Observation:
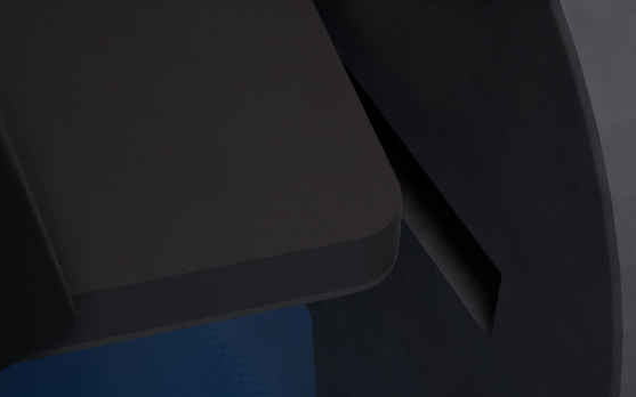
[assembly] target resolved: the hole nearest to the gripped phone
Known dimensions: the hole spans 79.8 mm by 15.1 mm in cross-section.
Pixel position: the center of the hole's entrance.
(379, 149)
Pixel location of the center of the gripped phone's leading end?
(339, 88)
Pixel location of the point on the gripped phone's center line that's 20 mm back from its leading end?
(217, 108)
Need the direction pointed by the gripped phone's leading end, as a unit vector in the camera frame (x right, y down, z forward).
[0.94, -0.19, 0.28]
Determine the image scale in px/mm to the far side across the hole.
2.2
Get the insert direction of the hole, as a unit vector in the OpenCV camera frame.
[0.88, -0.28, 0.38]
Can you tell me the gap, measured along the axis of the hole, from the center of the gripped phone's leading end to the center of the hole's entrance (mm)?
7.8
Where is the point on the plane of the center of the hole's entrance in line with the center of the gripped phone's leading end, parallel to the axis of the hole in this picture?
(383, 77)
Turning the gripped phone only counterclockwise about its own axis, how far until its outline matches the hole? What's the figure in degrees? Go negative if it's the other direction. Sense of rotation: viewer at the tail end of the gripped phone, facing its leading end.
1
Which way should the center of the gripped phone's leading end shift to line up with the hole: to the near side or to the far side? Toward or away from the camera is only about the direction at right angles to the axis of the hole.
Far side
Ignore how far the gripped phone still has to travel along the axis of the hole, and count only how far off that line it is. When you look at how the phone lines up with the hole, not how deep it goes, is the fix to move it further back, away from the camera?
Yes
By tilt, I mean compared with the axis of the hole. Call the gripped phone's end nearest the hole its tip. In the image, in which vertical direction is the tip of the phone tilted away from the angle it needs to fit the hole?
Down
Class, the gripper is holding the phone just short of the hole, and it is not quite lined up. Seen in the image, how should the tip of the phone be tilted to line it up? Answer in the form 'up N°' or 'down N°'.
up 5°
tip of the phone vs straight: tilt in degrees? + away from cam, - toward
-7°
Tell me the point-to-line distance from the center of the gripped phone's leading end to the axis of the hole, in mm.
14.9
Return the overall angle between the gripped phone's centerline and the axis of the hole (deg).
8
